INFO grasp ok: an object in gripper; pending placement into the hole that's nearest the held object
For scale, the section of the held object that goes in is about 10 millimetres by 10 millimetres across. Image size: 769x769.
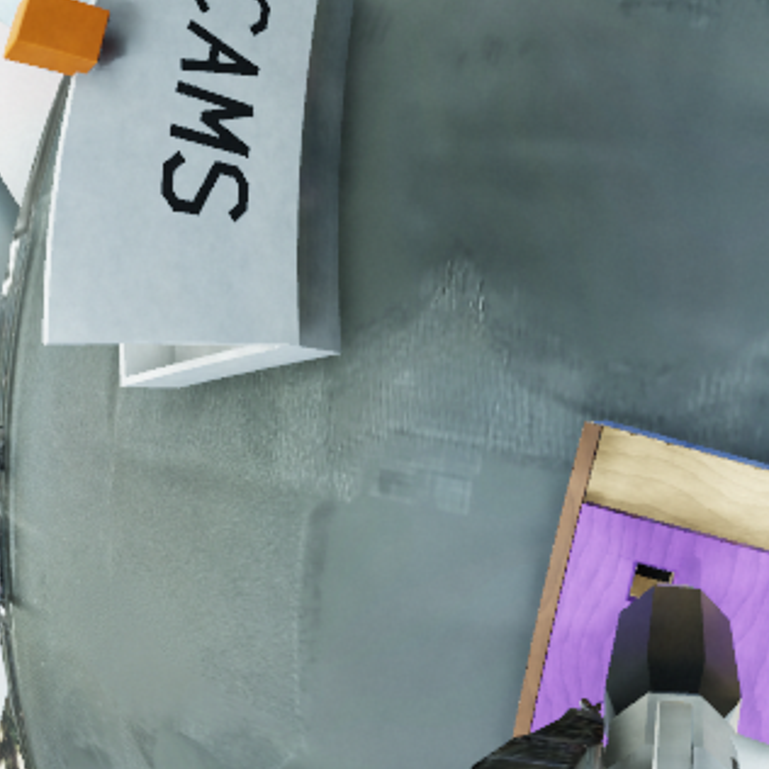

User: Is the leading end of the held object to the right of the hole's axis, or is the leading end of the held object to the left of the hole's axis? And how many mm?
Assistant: Right, 7 mm
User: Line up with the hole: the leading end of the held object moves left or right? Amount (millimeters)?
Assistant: Left, 7 mm
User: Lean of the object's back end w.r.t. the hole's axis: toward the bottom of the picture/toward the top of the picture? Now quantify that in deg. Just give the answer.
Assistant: Down, 8°
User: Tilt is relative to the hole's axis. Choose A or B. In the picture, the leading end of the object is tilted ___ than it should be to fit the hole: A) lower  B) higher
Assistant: B
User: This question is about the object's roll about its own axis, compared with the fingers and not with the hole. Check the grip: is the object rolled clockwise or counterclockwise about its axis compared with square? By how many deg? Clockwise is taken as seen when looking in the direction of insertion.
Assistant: Clockwise, 1°
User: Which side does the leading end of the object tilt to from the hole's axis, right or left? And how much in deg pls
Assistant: 0°
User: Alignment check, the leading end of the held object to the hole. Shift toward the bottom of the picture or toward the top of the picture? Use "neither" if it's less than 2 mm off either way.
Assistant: neither
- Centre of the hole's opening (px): [650, 586]
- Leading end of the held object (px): [674, 596]
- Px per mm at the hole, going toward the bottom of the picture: 3.4
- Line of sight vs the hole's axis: 15°
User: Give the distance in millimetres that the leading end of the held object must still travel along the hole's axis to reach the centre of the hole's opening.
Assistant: Unclear from nearly end-on: roughly 0 to 17 mm. A look from the side would help.
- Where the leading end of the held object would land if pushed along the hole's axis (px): [675, 588]
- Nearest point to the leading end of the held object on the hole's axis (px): [649, 594]
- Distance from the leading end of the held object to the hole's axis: 7 mm
